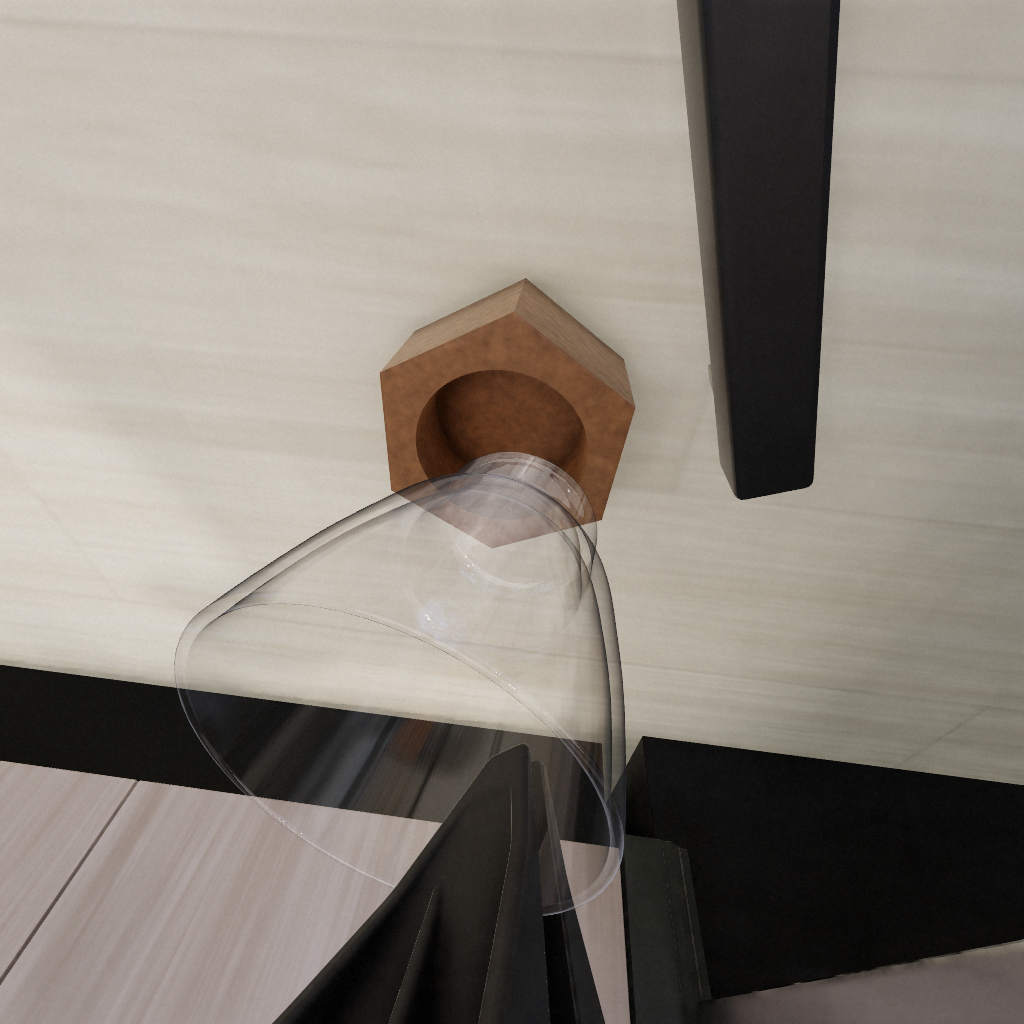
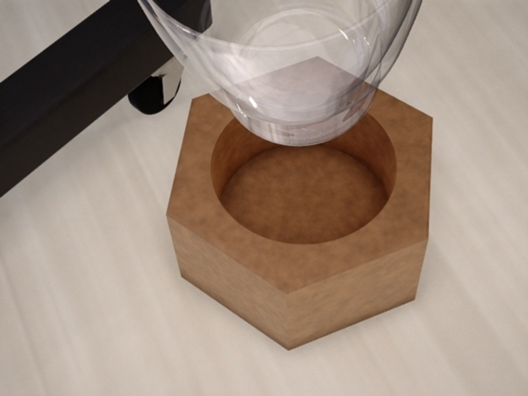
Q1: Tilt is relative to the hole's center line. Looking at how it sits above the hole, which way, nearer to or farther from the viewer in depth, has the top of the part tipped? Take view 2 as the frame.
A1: Toward the viewer
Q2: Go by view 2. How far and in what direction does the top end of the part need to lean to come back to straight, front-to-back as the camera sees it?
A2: 14° away from the camera
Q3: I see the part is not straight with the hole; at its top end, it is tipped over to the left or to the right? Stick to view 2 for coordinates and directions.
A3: It is tipped to the left.
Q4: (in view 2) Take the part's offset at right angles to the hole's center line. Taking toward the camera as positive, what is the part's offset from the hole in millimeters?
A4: -13.1 mm
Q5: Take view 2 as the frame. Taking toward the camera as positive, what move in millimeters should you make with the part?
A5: 13.1 mm
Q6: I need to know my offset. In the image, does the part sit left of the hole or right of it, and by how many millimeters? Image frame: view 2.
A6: Left of it, 0.7 mm
